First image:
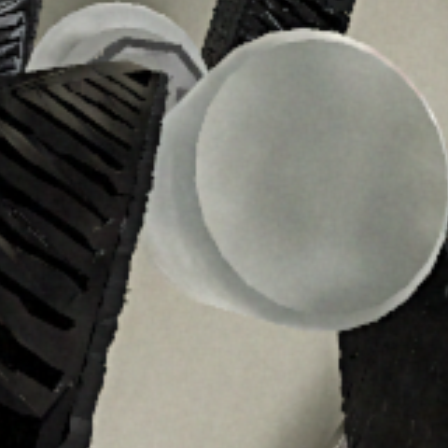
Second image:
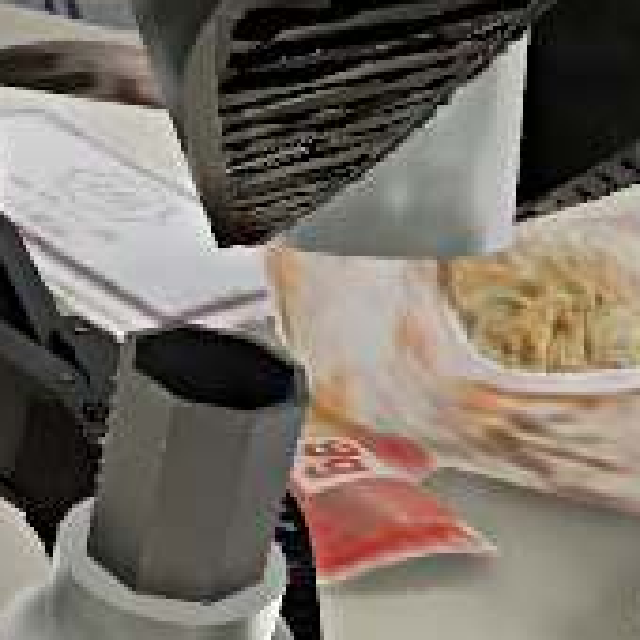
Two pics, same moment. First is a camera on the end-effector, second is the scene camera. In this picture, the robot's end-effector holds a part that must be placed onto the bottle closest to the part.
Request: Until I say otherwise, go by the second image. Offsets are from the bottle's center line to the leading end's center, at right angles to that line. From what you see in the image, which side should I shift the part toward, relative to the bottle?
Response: The left
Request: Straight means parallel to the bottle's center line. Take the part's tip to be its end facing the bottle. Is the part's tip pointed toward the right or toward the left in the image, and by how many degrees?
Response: Toward the right, 12°
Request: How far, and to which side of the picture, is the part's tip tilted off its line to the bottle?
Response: 12° to the right
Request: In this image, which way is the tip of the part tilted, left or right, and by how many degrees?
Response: Right, 12 degrees
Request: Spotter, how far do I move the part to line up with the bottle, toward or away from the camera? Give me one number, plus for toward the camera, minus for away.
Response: +2.5 mm
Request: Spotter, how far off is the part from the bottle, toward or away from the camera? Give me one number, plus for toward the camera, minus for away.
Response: -2.5 mm
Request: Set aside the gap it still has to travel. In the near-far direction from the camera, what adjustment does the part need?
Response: Move it nearer the camera.
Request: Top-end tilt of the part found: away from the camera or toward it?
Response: The top end is tilted 11° away from the camera.
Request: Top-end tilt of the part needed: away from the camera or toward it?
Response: The top end needs tilting 11° toward the camera.
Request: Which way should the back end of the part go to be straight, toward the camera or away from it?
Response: Toward the camera, by 11°.
